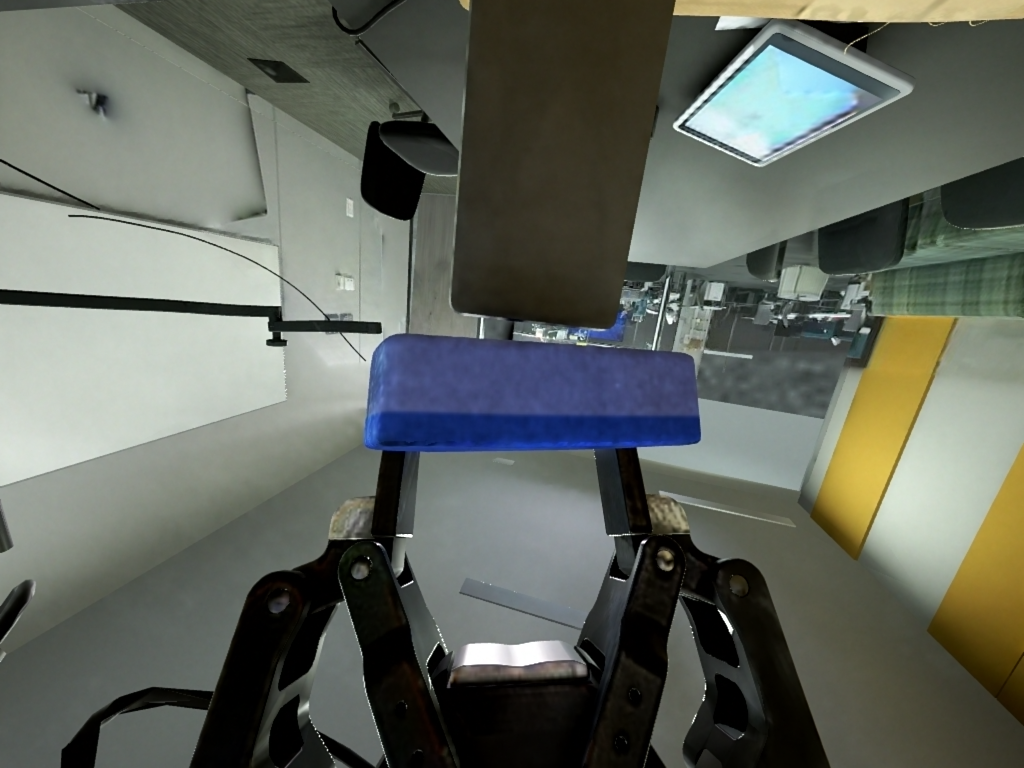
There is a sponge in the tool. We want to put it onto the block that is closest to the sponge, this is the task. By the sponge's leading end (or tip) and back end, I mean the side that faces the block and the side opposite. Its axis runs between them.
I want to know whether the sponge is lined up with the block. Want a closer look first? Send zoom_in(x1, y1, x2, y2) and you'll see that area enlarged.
zoom_in(290, 200, 760, 670)
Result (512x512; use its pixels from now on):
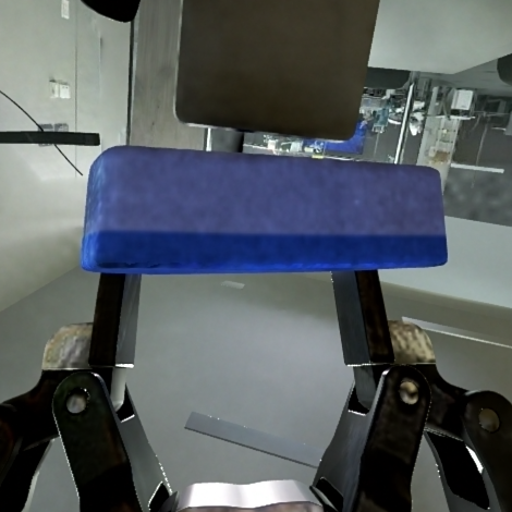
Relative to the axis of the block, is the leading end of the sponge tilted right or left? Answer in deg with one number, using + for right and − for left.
-7
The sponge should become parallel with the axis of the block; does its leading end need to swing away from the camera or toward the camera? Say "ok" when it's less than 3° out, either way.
Toward
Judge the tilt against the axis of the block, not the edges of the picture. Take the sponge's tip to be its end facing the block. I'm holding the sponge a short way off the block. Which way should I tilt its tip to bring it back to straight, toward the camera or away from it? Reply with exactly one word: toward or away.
toward
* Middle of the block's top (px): [258, 131]
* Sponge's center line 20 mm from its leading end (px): [242, 271]
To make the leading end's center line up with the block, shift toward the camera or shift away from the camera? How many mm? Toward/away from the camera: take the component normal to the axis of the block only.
Can't tell exactly from this view: probably between 7.0 mm toward and 16.0 mm away. I'd look again from closer, or from another side.
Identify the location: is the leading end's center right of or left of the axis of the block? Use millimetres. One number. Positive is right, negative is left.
-2.1
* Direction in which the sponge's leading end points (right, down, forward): [0.00, -0.98, 0.21]
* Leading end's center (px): [242, 208]
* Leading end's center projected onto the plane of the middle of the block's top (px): [251, 130]
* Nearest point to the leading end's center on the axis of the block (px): [249, 209]
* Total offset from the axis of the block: 2.1 mm
